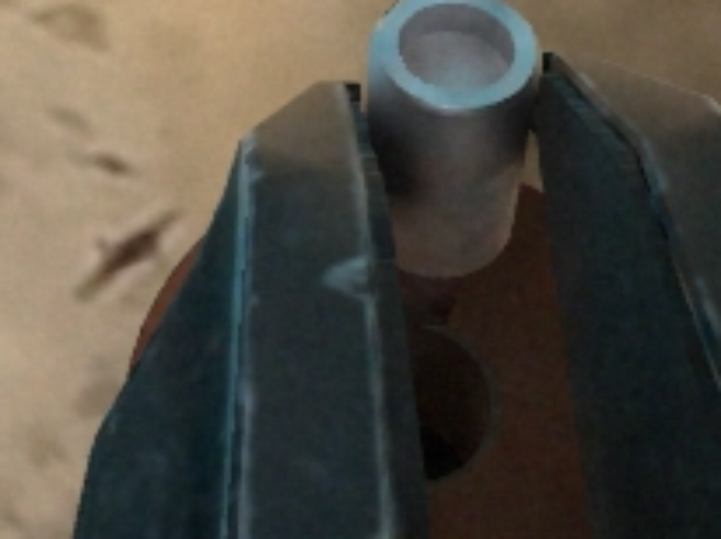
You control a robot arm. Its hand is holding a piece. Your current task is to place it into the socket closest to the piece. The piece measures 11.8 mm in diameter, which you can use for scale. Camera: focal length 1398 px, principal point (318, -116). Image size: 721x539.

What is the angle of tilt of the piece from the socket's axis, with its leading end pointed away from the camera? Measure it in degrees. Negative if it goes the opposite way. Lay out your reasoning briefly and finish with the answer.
If it were straight, the piece would be seen about 27° from end-on
It's seen about 31° from end-on
Its tail end leans 31 - 27 = 4° away from the camera, so its leading end points towards the camera
Answer: -4

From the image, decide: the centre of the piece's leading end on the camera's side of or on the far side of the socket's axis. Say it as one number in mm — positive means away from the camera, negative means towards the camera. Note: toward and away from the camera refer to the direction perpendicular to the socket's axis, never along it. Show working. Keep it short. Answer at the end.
Leading end at (421, 322), socket at (411, 400)
Gap along the axis ≈ 6.3 mm
Pushed straight in, it lands at (418, 355)
Its miss has a component of 45.6 px away from the camera
Scale that way ≈ 11.09 px/mm
Offset = 45.6 / 11.09 = 4.1 mm
Answer: 4.1
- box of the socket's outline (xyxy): [332, 326, 490, 481]
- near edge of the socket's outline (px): (403, 481)
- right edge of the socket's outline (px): (491, 412)
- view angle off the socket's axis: 24°
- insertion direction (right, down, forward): [0.00, 0.69, 0.72]
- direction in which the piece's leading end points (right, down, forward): [-0.02, 0.74, 0.67]
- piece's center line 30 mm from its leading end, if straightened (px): (443, 120)
